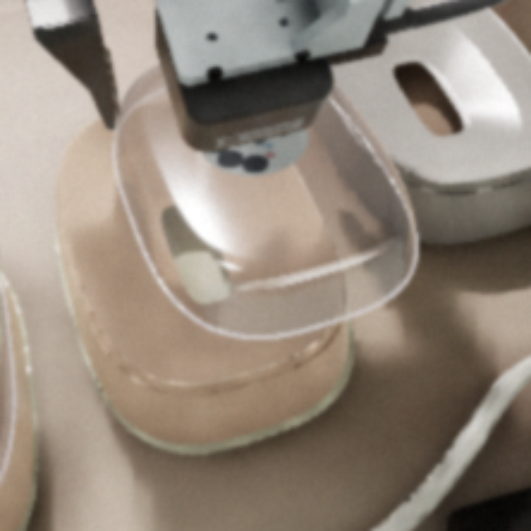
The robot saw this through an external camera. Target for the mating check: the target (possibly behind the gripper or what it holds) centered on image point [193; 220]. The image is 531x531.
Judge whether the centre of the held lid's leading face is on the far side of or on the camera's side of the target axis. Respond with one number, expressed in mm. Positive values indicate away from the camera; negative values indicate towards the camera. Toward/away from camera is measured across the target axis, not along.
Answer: +7.5
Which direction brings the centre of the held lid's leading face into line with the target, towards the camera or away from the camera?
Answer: Towards
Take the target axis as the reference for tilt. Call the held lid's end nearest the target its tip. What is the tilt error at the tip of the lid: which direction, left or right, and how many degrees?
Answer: Right, 2.1°
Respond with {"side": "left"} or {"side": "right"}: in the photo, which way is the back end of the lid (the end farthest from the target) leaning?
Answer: {"side": "left"}
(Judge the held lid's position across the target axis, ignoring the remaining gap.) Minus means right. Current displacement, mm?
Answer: -23.3 mm
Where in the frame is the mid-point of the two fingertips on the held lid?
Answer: (214, 91)
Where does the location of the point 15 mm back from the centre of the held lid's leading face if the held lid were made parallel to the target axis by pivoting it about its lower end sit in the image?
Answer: (256, 156)
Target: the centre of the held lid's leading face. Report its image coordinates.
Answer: (256, 185)
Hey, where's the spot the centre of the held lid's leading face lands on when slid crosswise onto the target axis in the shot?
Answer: (192, 203)
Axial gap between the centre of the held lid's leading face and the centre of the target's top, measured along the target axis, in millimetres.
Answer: 9.6 mm
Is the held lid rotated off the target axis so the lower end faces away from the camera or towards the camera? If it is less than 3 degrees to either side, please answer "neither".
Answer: Towards
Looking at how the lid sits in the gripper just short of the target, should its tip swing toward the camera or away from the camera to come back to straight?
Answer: Its tip should swing 4.2° away from the camera.
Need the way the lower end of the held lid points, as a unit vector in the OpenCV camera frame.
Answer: [0.03, 0.75, 0.66]
